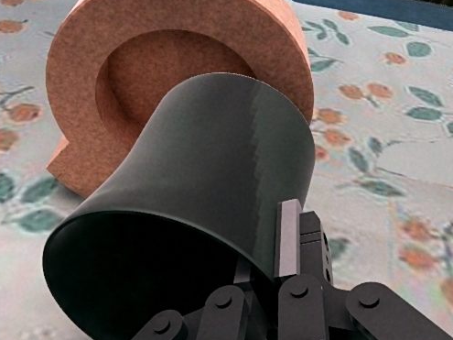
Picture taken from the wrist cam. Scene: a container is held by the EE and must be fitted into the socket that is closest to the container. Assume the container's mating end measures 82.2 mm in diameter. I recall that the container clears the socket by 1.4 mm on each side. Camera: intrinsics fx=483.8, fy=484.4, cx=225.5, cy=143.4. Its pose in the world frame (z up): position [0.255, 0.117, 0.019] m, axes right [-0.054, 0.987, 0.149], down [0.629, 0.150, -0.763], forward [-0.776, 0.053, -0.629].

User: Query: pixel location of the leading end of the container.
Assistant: [232, 146]
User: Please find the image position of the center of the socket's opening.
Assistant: [179, 107]
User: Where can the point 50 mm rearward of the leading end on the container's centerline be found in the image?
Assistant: [202, 215]
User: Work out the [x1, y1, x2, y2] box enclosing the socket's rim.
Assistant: [94, 29, 263, 170]
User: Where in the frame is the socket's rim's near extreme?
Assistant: [186, 30]
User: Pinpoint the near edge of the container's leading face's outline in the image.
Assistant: [246, 74]
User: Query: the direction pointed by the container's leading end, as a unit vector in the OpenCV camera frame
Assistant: [0.26, -0.57, 0.78]
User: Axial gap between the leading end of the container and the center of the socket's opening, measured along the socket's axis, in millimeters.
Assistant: 13.9 mm
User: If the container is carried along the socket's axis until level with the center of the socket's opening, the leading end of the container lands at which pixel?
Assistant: [233, 129]
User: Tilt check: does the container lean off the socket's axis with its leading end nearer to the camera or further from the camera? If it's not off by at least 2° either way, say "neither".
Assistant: neither
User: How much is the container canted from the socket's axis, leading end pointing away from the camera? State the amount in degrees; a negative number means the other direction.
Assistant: 1
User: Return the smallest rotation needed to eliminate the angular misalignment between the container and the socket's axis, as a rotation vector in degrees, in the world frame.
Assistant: [0, 1, 12]
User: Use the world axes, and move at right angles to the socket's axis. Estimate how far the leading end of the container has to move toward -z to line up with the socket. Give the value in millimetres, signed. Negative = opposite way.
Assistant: -8.3
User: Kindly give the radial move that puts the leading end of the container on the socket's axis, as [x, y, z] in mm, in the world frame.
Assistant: [0.0, -28.9, 8.3]
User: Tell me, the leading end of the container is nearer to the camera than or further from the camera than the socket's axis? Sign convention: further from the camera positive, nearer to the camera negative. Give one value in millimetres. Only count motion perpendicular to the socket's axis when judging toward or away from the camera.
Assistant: 8.6
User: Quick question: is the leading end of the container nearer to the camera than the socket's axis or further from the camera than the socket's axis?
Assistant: Further
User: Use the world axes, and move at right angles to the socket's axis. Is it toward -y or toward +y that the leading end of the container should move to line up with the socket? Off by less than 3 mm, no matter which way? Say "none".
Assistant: -y
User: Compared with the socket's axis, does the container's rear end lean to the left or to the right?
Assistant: Left
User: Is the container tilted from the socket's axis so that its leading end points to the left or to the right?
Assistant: Right
